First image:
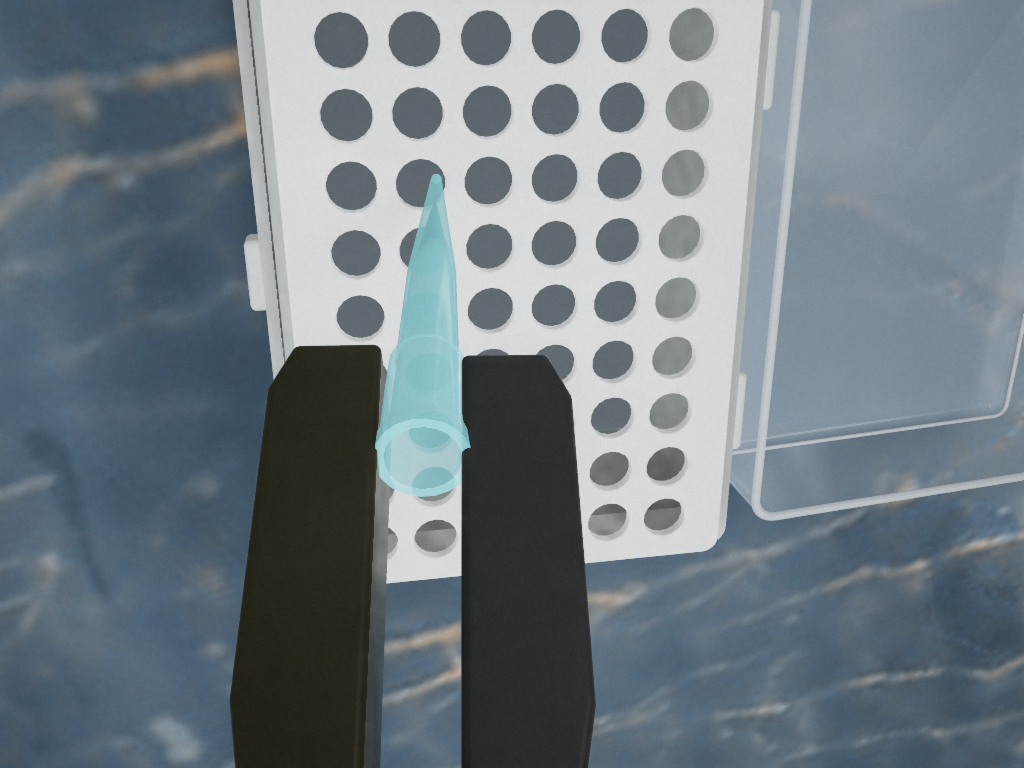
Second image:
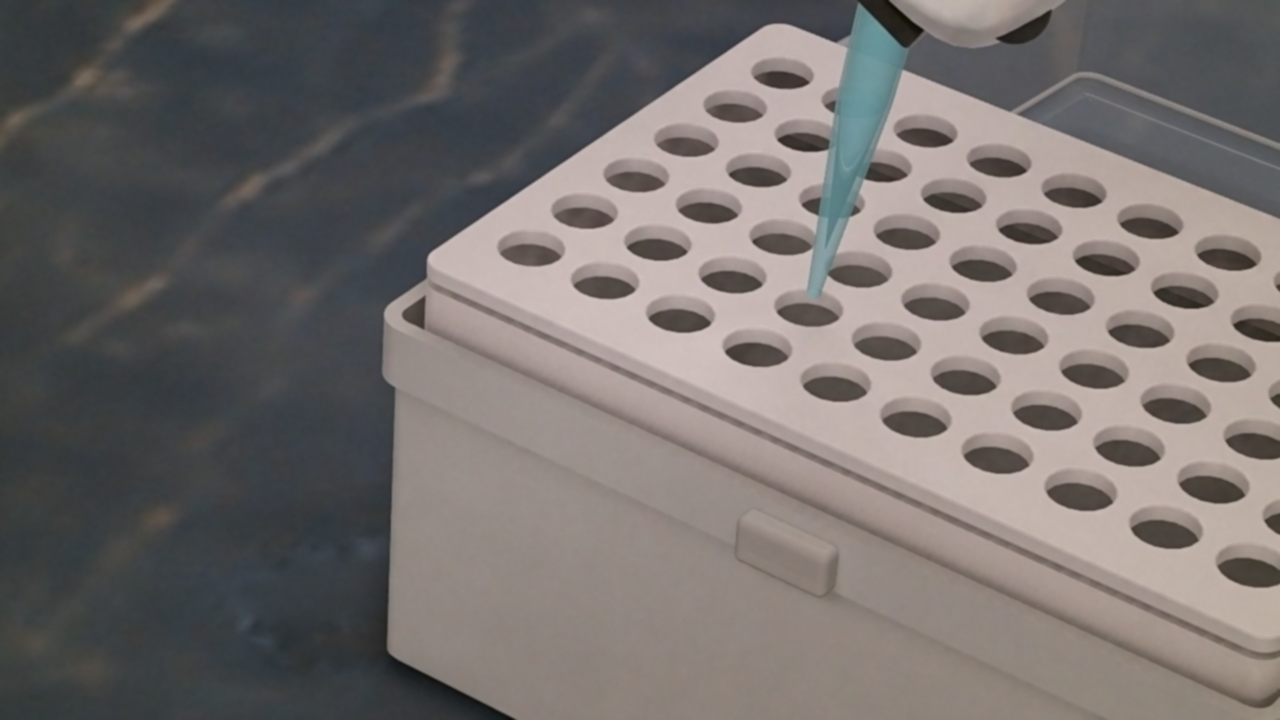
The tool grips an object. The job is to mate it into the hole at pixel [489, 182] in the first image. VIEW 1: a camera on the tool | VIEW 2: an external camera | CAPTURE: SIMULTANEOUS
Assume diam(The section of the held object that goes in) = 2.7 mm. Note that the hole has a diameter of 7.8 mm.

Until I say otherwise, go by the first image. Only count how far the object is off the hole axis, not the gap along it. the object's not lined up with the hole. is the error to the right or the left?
to the left
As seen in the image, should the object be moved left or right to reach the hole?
Right
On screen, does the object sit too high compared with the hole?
Yes
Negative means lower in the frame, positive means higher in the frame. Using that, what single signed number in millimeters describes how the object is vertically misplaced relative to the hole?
+1 mm
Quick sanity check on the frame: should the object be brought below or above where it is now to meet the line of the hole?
Below
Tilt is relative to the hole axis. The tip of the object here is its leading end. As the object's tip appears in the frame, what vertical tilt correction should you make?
Tip tilted down
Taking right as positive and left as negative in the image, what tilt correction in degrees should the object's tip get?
-7°
